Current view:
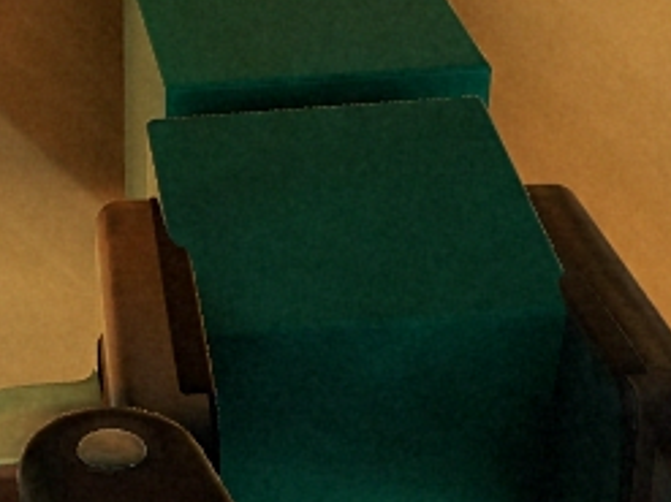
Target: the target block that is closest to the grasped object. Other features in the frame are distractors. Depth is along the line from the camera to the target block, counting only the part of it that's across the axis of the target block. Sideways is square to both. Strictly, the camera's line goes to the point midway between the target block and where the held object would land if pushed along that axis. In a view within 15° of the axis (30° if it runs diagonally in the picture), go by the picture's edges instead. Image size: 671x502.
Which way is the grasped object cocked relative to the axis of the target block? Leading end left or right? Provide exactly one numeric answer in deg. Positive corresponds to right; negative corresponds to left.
+3
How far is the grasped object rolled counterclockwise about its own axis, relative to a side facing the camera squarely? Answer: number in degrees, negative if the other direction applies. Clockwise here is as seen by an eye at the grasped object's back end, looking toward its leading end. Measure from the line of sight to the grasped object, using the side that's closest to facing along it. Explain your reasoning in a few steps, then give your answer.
Across its leading end, its midline runs from (147, 251) to (471, 227)
Square to the camera, that would run from (153, 283) to (468, 195)
So it's rolled about 15° clockwise
=> -15
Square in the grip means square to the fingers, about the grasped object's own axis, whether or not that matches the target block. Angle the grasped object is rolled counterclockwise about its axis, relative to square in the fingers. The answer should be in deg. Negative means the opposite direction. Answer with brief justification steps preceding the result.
Across its leading end, its midline runs from (147, 251) to (471, 227)
Square in the fingers, that would run from (147, 246) to (471, 232)
So it's rolled about 2° counterclockwise
=> +2
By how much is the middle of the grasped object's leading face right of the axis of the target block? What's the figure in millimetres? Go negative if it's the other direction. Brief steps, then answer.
Leading end at (309, 239), target block at (324, 216)
Gap along the axis ≈ 3.6 mm
Pushed straight on, it lands at (301, 218)
Its miss has a component of 22.4 px left
Scale that way ≈ 10.98 px/mm
Offset = 22.4 / 10.98 = 2.0 mm
=> -2.0
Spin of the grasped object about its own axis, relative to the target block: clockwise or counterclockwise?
counterclockwise
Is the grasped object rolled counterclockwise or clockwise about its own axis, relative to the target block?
counterclockwise
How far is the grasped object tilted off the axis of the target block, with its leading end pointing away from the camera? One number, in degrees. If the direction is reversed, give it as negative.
-3
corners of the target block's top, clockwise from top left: (167, 85), (495, 66), (469, 338), (163, 358)
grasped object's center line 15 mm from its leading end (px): (342, 349)
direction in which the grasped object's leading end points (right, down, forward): [-0.04, -0.49, 0.87]
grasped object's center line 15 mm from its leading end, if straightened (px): (349, 338)
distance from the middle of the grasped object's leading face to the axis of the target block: 2.2 mm
